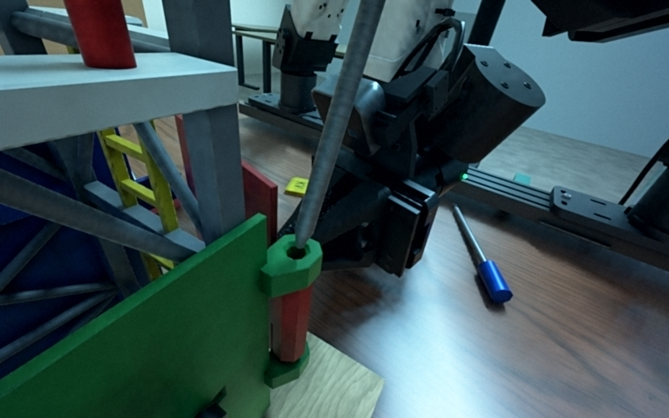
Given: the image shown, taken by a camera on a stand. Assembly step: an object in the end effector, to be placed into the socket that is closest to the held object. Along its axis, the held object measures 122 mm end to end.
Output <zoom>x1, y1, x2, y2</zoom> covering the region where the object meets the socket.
<zoom>220, 180, 360, 320</zoom>
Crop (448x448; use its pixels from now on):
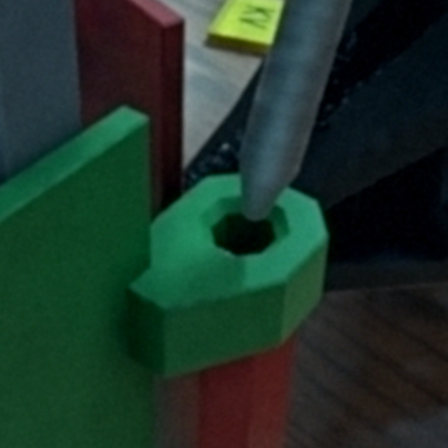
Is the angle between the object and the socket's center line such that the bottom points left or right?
left
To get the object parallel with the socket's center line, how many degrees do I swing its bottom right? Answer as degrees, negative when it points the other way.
12
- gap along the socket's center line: 3.9 mm
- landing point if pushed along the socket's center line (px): (250, 245)
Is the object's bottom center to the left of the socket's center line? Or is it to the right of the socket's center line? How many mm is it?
right, 0.8 mm
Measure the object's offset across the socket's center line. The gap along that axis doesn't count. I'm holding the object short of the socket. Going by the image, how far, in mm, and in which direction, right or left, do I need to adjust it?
0.8 mm, left
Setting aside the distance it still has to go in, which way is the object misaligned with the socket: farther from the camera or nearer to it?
Nearer
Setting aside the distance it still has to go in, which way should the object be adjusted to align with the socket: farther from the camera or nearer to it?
Farther
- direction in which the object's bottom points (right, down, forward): [-0.30, 0.91, 0.30]
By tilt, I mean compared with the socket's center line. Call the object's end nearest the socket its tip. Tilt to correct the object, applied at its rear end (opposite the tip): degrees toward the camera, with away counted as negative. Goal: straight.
14°
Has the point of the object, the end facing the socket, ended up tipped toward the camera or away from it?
Toward the camera
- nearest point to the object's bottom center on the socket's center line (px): (245, 196)
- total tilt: 19 degrees
